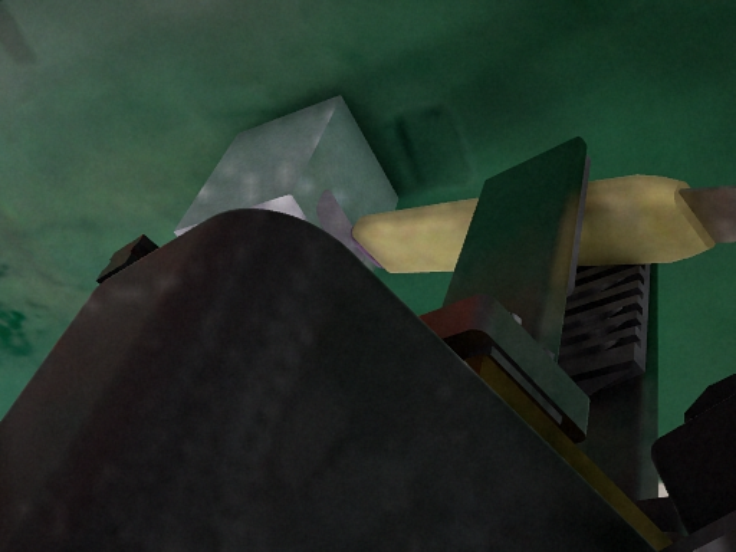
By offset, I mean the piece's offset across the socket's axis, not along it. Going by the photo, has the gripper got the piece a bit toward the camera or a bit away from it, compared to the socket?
A bit away from the camera, 7.3 mm.

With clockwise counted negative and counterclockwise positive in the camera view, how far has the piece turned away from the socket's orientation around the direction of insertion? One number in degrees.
+5°

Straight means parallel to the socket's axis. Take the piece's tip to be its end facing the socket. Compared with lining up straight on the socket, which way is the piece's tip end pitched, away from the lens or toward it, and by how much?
Away from the lens, 30°

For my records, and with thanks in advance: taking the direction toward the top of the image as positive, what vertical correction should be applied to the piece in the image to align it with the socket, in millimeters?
+5.8 mm

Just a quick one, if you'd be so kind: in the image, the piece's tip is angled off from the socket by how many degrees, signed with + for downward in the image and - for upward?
-5°
